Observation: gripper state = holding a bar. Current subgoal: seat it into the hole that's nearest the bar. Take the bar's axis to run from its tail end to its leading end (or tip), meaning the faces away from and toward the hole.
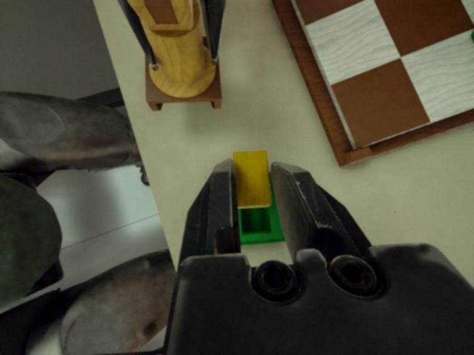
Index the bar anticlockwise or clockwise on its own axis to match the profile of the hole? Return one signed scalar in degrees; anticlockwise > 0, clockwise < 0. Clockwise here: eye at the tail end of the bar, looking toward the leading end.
1.0

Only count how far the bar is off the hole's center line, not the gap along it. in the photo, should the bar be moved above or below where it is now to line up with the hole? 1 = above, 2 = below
2

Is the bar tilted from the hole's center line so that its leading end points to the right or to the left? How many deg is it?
right, 4.9°
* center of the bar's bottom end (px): (250, 182)
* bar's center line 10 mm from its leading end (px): (251, 179)
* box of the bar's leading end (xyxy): [233, 157, 268, 208]

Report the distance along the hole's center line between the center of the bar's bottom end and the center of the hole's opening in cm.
Can't tell exactly from nearly end-on: roughly 1.20 to 2.70 cm. A look from the side would settle it.
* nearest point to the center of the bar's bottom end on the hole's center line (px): (261, 209)
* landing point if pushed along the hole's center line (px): (245, 187)
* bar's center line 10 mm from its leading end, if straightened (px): (253, 179)
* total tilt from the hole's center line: 4.9°
